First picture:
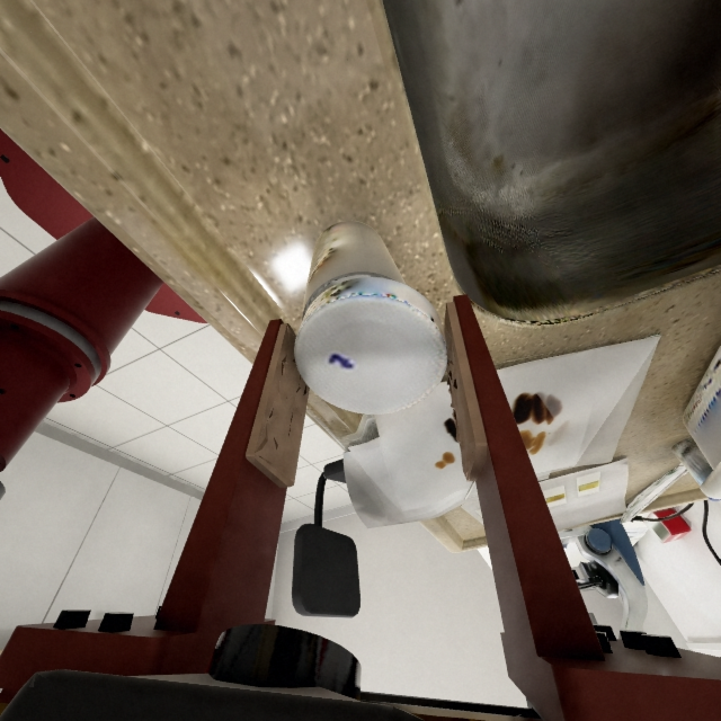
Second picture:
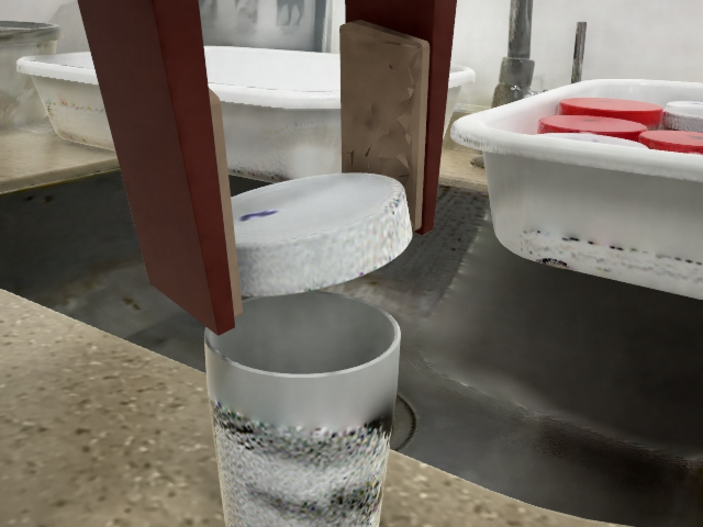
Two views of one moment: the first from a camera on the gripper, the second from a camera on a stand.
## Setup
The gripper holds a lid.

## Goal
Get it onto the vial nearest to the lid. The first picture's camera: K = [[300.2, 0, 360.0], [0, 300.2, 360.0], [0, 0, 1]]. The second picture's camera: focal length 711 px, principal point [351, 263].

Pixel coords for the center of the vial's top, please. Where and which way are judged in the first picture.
[359, 324]
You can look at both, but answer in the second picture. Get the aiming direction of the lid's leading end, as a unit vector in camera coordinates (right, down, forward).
[0.17, 0.92, 0.35]
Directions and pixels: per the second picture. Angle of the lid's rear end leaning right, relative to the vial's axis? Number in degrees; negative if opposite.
-12
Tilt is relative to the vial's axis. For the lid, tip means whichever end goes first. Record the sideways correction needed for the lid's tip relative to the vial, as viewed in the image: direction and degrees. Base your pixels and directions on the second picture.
Left, 12°
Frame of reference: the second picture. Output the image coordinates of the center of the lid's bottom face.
[305, 251]
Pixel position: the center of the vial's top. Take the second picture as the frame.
[303, 327]
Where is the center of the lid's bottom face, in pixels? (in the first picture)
[371, 343]
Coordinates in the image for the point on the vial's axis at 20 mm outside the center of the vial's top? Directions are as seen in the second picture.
[303, 231]
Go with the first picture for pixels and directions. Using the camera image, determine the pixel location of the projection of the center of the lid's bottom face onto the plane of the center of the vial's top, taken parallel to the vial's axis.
[366, 315]
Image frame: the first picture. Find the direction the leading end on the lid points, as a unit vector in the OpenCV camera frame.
[0.08, -0.62, 0.78]
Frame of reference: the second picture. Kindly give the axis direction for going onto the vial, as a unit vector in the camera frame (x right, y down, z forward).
[-0.03, 0.94, 0.35]
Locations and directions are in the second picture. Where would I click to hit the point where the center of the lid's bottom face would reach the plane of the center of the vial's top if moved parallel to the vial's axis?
[305, 318]
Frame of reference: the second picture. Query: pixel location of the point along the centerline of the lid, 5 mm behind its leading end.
[300, 227]
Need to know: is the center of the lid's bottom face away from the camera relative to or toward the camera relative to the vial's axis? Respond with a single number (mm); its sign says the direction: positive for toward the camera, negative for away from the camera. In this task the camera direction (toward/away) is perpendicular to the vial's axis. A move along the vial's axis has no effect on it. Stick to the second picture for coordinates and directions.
-4.2
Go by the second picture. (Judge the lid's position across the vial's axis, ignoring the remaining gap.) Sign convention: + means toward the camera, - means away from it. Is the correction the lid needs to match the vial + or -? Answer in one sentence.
The correction is +.
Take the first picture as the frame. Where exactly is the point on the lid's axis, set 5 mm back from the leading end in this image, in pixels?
[370, 353]
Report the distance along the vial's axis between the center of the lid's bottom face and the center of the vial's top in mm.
14.6 mm
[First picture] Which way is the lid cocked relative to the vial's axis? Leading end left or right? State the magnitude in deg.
9 degrees right
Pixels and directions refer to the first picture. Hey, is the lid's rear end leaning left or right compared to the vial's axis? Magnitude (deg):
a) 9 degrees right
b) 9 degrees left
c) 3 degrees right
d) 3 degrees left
b
